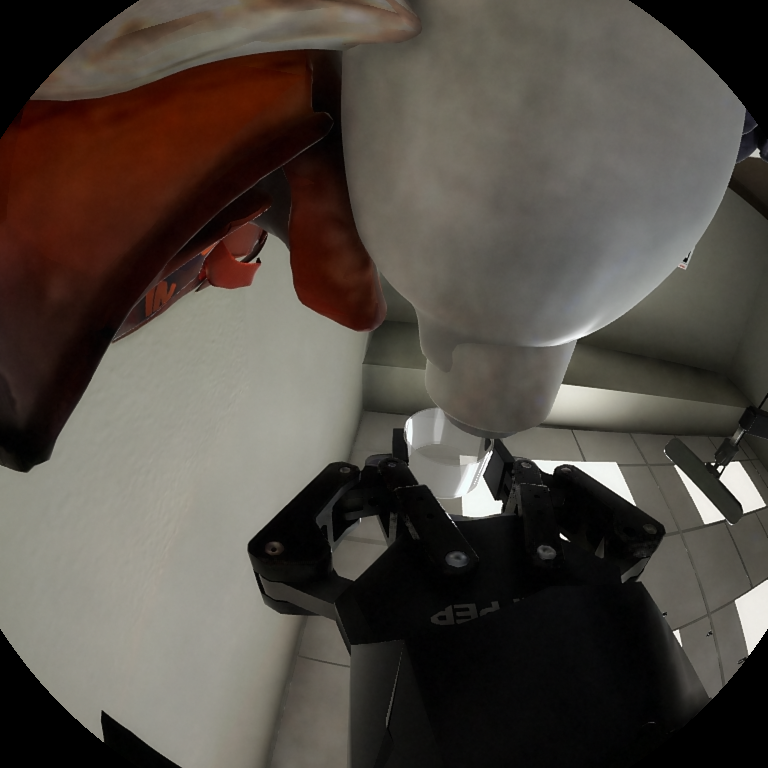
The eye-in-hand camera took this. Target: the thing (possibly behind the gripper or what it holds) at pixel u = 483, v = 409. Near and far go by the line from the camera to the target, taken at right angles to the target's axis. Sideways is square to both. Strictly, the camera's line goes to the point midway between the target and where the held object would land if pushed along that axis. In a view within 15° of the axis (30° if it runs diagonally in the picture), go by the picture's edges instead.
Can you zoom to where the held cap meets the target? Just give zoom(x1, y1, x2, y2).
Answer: zoom(330, 270, 600, 540)
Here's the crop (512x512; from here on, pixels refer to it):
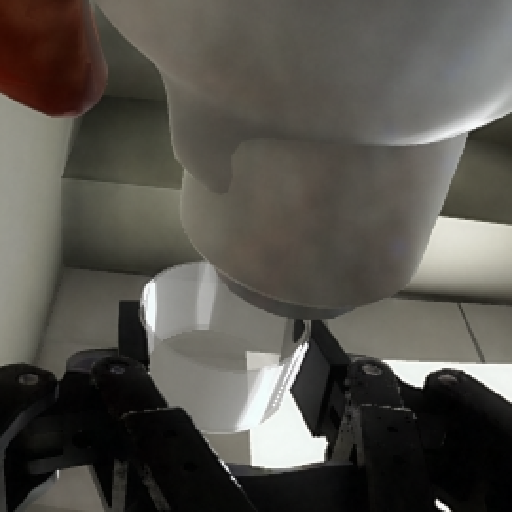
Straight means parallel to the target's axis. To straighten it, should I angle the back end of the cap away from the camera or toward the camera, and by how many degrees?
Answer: Away from the camera, 3 degrees
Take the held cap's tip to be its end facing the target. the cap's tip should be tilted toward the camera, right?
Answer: yes
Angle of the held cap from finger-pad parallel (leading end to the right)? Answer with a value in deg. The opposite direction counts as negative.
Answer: 0
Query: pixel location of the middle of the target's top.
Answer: (291, 263)
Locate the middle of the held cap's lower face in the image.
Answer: (226, 310)
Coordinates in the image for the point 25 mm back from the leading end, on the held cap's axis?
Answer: (212, 376)
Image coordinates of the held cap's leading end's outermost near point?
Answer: (207, 368)
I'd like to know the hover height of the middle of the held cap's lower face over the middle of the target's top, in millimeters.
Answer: 18.3 mm
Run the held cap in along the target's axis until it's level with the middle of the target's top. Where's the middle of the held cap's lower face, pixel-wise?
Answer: (238, 255)
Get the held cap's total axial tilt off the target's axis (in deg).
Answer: 3°
